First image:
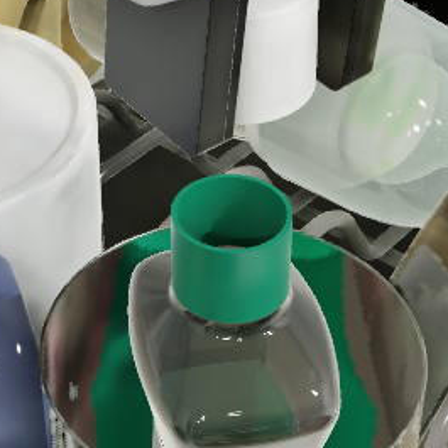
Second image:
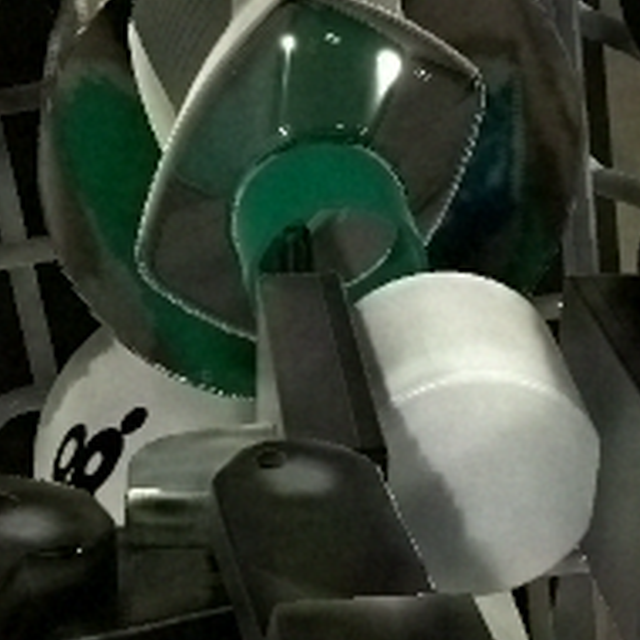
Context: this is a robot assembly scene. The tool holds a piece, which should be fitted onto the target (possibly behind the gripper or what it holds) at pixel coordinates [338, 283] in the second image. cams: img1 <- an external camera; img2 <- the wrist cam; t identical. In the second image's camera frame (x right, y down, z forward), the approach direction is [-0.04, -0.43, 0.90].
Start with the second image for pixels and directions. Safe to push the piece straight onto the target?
Not yet. Move the piece 6 mm to the left and 4 mm further from the camera. Then guide it straight on.
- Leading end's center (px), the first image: (236, 80)
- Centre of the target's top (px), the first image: (231, 211)
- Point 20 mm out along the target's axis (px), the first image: (233, 114)
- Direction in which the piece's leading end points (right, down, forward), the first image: [0.06, 0.84, 0.53]
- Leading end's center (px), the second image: (434, 382)
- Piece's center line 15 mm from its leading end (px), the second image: (465, 472)
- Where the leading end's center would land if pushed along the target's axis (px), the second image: (384, 236)
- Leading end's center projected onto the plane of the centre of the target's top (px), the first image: (232, 241)
